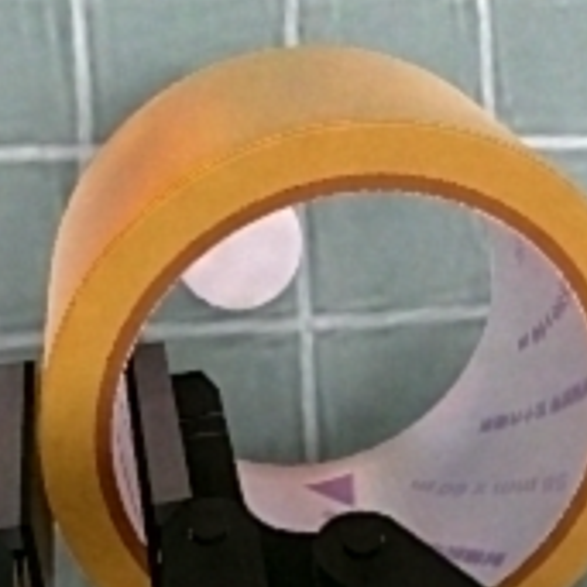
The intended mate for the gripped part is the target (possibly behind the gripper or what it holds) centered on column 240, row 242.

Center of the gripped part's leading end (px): x=305, y=291
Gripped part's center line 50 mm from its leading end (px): x=358, y=415
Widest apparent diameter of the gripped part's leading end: 502 px
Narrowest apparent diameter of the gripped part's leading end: 458 px
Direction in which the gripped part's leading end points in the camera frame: [-0.16, -0.31, 0.94]
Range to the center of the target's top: 26.8 cm
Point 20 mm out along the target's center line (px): x=266, y=242
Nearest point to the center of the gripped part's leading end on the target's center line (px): x=284, y=242
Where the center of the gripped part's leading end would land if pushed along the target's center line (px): x=259, y=285
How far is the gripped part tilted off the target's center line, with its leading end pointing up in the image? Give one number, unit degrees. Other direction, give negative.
20
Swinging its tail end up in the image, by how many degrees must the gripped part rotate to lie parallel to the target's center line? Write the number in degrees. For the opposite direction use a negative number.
20
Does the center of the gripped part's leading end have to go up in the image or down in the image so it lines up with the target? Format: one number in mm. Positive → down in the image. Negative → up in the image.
-9.3
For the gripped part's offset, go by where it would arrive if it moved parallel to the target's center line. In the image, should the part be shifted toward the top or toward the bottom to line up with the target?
Toward the top
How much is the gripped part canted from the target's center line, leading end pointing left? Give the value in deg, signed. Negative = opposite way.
-7
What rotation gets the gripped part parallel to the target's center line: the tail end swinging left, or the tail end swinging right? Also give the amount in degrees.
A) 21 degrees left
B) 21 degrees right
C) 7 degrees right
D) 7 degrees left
C
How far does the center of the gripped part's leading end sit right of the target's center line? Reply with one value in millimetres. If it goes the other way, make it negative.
4.0
